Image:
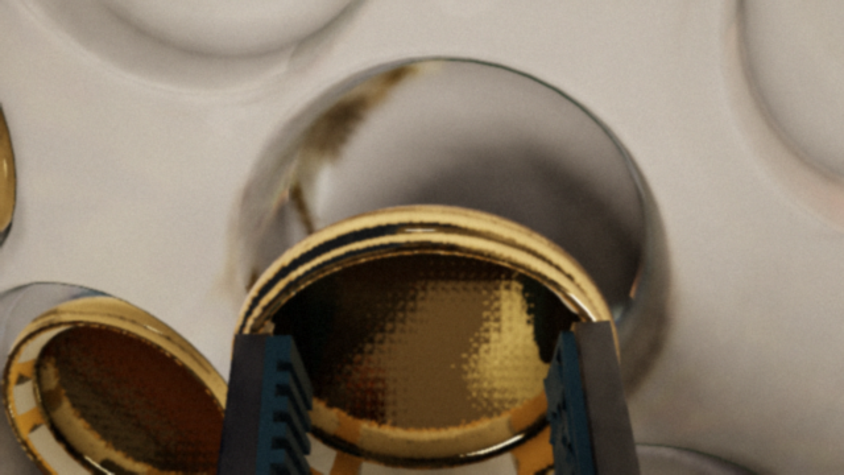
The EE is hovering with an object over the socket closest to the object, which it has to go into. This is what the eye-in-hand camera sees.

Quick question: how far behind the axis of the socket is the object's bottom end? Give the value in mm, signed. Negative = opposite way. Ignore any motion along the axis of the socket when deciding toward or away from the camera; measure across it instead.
8.3
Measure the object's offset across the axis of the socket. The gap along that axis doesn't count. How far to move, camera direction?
8.3 mm toward the camera.
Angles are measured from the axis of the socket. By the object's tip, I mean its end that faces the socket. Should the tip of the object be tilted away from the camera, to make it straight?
Yes
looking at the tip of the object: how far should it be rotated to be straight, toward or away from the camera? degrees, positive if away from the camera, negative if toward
+5°
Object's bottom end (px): (425, 350)
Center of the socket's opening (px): (443, 278)
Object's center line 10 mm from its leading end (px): (425, 391)
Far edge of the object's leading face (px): (377, 461)
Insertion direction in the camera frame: [0.22, -0.44, 0.87]
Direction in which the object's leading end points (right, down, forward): [-0.01, -0.59, 0.81]
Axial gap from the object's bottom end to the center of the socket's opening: 12.3 mm
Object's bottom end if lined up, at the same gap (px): (430, 311)
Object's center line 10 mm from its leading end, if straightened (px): (412, 383)
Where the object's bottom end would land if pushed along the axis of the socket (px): (438, 315)
